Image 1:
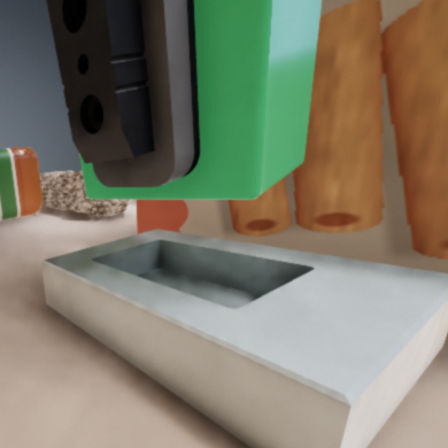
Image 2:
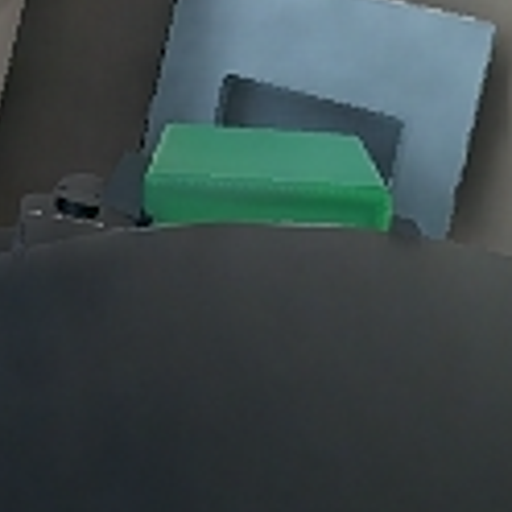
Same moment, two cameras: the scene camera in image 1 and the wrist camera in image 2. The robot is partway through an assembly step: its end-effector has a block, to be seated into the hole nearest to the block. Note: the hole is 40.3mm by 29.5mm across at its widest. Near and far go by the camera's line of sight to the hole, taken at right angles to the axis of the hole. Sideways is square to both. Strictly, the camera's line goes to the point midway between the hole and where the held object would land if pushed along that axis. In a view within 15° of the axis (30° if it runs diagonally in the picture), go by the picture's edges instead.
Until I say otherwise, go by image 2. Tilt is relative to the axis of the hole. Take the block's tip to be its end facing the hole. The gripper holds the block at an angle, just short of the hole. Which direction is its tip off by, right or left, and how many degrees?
Left, 7 degrees

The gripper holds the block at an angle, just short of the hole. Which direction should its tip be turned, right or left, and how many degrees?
Right, 7 degrees

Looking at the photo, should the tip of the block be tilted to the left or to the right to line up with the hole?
To the right.

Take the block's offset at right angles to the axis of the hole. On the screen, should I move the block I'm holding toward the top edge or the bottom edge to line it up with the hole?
top

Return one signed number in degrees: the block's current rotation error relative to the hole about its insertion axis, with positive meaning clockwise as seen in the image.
-10

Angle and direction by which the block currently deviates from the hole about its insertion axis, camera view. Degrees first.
10° counterclockwise

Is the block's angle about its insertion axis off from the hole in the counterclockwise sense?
Yes.

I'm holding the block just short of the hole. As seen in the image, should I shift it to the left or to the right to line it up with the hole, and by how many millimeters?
To the right, 2.4 mm
